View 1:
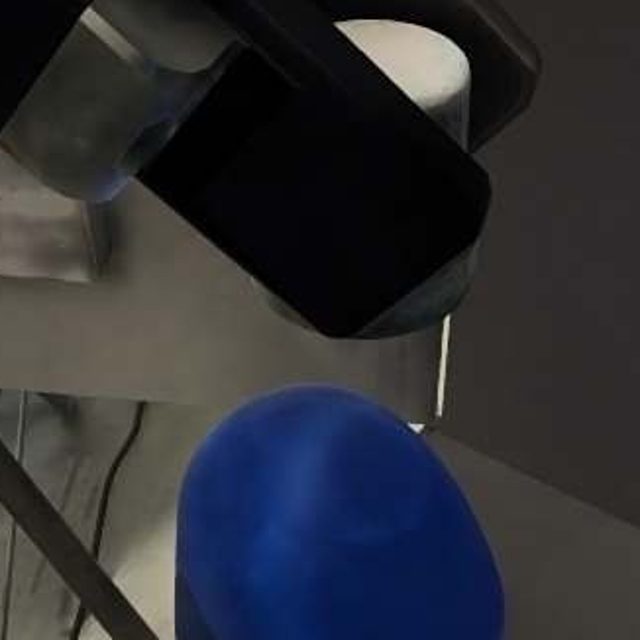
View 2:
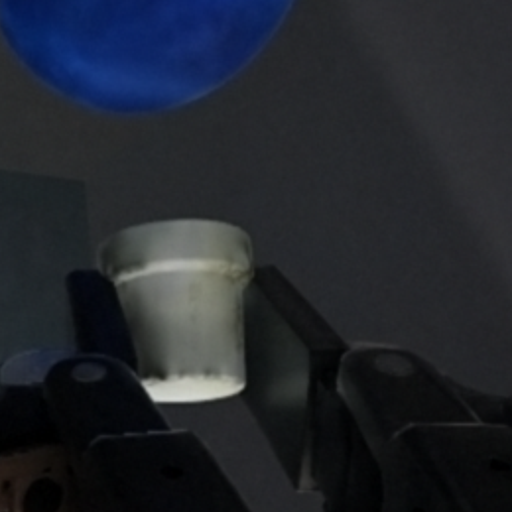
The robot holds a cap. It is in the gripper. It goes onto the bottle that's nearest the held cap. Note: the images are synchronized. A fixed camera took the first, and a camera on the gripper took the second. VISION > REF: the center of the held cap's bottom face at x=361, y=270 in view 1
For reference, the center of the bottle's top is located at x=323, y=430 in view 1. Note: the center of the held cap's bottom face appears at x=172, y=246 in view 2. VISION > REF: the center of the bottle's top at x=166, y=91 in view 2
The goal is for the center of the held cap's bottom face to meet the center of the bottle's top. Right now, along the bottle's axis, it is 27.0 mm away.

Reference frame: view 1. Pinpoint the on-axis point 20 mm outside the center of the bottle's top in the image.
x=321, y=308
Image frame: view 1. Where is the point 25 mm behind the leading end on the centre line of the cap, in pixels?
x=371, y=59
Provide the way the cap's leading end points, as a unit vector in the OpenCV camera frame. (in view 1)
[0.02, 0.67, 0.74]
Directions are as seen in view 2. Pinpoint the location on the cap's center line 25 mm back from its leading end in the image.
x=183, y=391
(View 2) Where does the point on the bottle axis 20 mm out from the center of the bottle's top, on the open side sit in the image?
x=179, y=195
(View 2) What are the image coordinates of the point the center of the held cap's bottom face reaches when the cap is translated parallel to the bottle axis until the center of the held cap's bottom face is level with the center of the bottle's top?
x=154, y=107
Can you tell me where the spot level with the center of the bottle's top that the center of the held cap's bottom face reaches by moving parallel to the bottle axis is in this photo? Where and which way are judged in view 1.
x=358, y=443
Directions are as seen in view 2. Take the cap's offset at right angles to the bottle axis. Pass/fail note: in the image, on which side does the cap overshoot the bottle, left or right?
Left
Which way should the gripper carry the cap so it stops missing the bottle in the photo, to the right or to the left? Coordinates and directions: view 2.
It should carry it to the right.
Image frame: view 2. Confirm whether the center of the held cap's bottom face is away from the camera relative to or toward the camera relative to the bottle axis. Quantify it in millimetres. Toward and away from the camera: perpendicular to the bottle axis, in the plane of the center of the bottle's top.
away, 4.8 mm
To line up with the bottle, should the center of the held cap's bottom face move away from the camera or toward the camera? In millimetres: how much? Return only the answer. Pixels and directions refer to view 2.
toward, 4.8 mm
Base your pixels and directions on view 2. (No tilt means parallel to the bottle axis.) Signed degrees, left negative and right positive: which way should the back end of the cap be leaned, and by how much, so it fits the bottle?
+2.4°
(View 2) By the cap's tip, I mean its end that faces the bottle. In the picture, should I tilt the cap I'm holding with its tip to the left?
Yes
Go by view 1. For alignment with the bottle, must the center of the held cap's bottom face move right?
no
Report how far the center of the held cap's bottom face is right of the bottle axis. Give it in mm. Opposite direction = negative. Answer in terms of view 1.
+4.7
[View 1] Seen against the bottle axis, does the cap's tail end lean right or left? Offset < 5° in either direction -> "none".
none
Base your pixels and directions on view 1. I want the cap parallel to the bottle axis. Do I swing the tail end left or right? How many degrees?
left, 1.3°
